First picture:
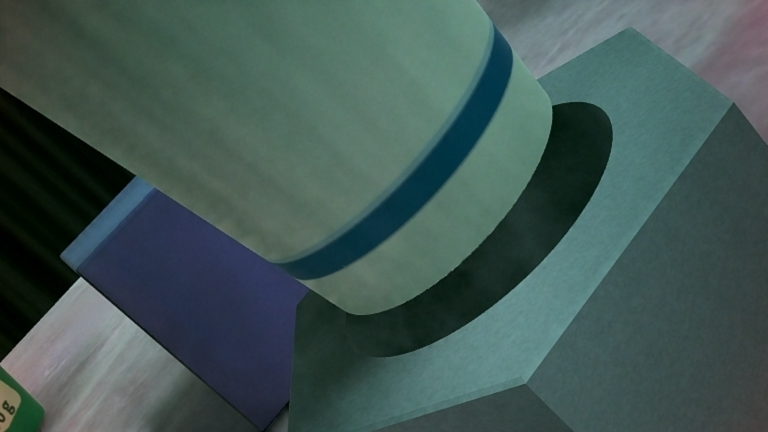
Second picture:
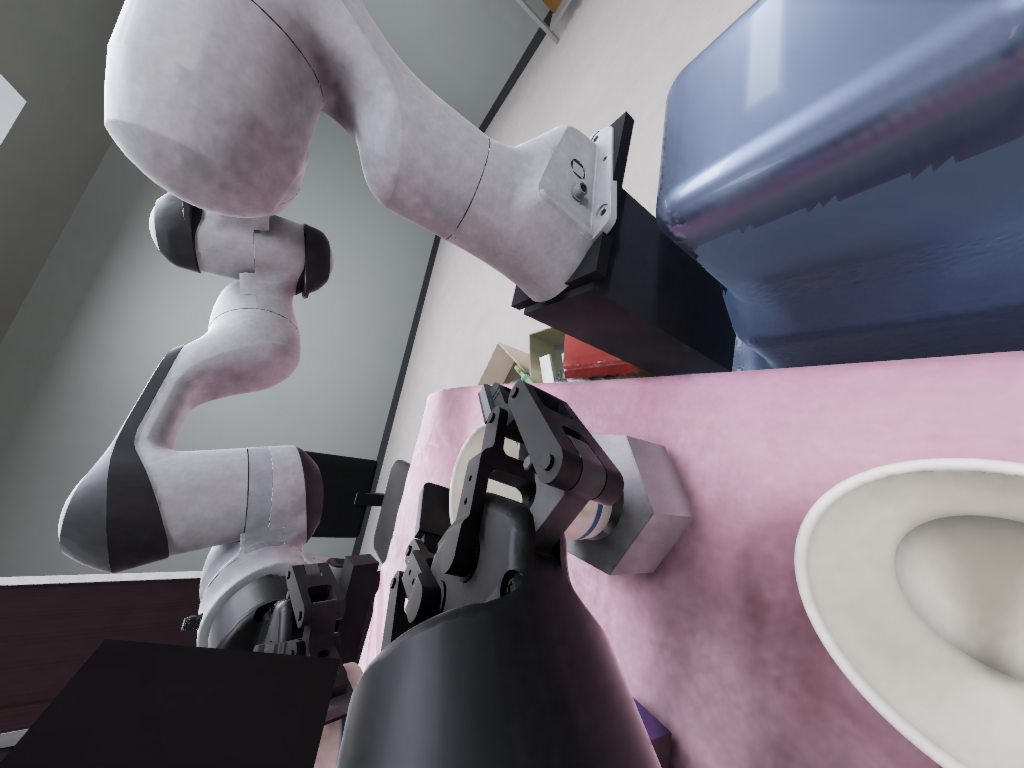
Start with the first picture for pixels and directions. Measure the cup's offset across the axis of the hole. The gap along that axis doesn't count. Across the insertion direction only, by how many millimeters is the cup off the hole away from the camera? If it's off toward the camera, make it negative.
+3 mm

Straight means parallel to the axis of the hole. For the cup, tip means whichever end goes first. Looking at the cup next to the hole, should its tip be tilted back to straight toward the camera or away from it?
Its tip should be tilted back toward the camera.

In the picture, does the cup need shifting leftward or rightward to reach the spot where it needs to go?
It needs shifting rightward.

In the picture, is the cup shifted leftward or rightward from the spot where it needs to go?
It's shifted leftward.

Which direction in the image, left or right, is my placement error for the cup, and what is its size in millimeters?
Left, 1 mm

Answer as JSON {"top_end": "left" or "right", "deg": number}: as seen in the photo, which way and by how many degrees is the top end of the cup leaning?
{"top_end": "left", "deg": 3}

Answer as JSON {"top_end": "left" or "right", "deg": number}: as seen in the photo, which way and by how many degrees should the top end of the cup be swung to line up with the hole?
{"top_end": "right", "deg": 3}

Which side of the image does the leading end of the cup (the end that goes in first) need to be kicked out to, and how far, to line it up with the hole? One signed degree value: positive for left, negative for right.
3°
